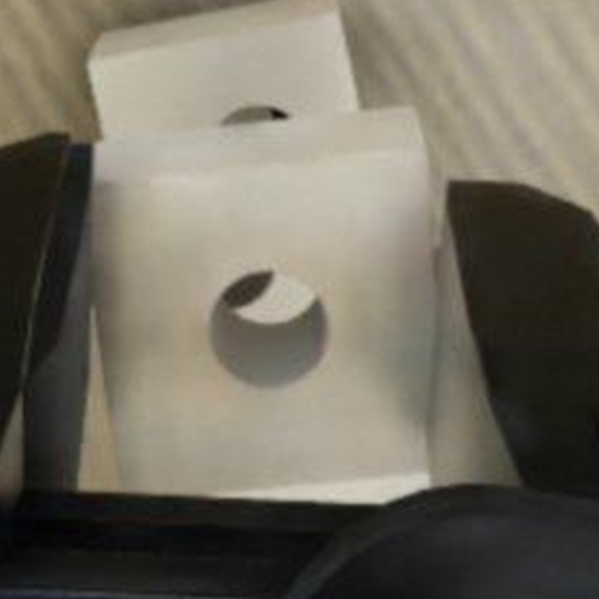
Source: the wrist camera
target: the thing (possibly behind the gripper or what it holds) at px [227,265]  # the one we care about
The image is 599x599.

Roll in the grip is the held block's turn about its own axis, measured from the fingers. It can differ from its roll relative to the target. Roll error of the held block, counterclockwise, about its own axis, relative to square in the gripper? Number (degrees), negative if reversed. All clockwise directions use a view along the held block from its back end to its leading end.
9
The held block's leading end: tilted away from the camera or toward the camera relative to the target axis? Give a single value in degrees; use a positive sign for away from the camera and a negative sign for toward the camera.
0
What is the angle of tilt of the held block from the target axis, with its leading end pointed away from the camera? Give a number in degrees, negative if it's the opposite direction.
0
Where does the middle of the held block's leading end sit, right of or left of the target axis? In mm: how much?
Right, 4 mm
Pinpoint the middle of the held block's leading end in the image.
(270, 270)
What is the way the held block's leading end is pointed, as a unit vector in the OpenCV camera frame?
[-0.01, -0.10, 0.99]
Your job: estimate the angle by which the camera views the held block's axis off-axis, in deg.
20 degrees
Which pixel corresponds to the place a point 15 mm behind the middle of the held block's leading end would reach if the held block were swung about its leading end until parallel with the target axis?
(269, 331)
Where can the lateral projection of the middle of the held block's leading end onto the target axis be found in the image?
(227, 270)
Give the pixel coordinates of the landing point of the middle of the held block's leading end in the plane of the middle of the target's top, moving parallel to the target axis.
(270, 265)
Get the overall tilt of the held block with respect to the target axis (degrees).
0 degrees
